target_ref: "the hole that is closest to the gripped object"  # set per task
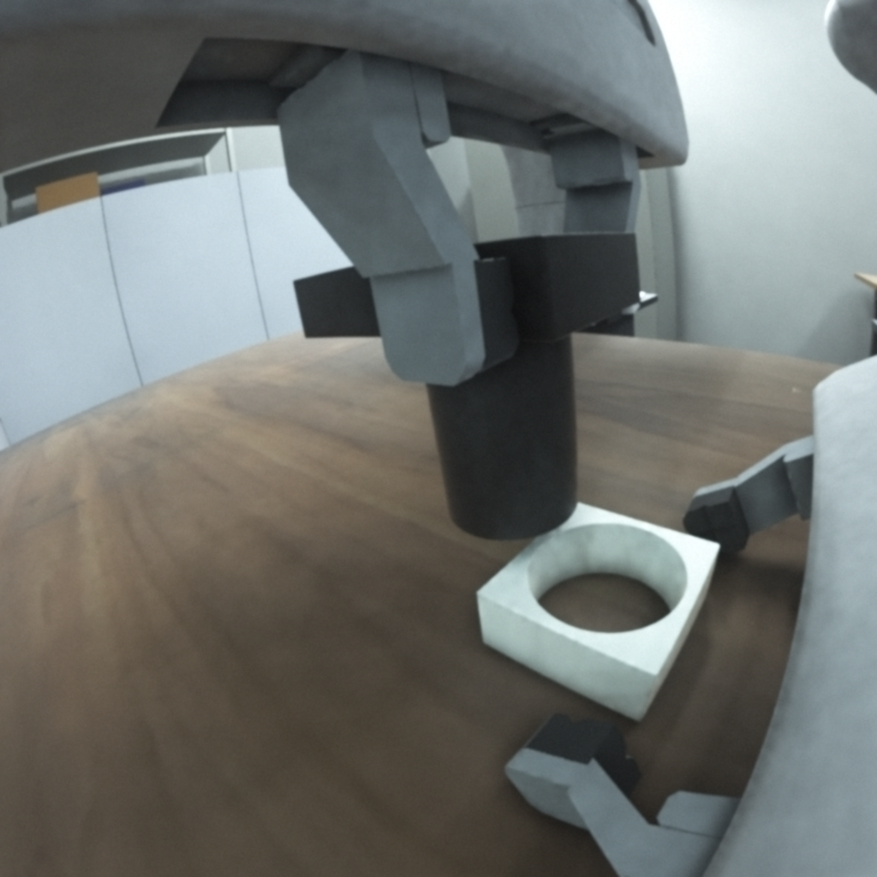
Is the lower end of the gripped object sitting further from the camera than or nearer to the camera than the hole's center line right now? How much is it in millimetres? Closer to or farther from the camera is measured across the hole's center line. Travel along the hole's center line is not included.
18 mm further
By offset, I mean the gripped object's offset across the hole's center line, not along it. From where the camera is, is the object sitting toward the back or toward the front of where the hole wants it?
back
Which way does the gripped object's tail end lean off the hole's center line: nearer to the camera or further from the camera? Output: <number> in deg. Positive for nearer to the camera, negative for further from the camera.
0
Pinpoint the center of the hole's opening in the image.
(608, 570)
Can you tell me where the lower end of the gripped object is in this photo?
(512, 502)
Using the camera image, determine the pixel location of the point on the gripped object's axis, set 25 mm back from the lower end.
(504, 417)
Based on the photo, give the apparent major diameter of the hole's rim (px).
161
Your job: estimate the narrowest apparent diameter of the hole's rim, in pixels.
109
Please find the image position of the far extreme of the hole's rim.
(602, 522)
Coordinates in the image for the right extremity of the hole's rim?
(686, 566)
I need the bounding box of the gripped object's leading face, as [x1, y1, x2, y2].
[448, 470, 578, 542]
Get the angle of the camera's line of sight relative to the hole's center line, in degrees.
48
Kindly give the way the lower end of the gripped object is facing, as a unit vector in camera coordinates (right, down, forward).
[0.16, 0.91, 0.39]
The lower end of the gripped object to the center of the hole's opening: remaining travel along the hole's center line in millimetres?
10 mm
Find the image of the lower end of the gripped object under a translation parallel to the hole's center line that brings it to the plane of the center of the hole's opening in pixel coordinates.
(514, 530)
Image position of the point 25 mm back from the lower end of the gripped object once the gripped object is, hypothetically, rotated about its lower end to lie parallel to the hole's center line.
(505, 417)
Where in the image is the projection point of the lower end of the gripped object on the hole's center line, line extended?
(611, 540)
